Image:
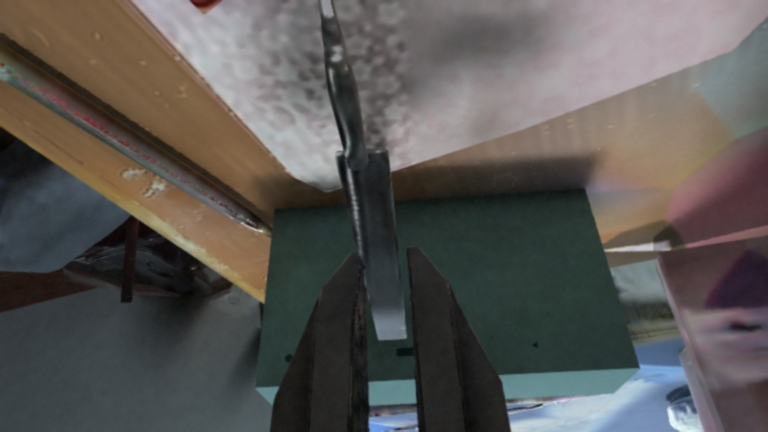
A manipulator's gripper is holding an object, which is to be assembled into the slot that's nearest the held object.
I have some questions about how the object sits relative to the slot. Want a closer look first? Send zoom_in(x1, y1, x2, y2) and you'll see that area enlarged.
zoom_in(340, 280, 460, 400)
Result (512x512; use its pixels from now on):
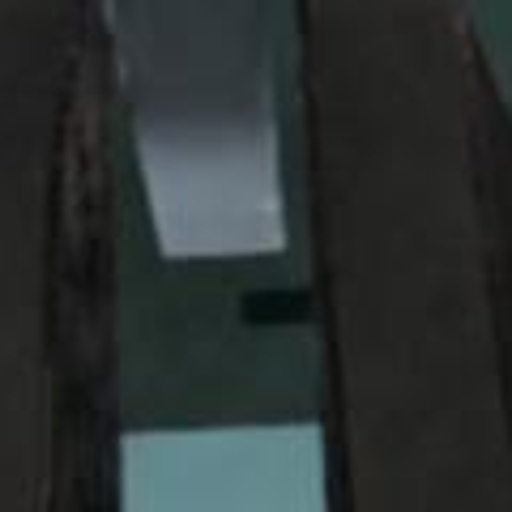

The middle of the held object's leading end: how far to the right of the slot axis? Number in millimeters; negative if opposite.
-6

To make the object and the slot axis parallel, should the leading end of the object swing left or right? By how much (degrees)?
0°

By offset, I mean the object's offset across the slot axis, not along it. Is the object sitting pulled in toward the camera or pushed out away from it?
Pushed out away from the camera, 2 mm.

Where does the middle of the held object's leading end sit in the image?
(224, 244)

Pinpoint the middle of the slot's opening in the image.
(302, 305)

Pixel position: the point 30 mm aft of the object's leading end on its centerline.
(197, 90)

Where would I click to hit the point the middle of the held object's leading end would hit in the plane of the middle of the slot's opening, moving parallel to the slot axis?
(231, 291)
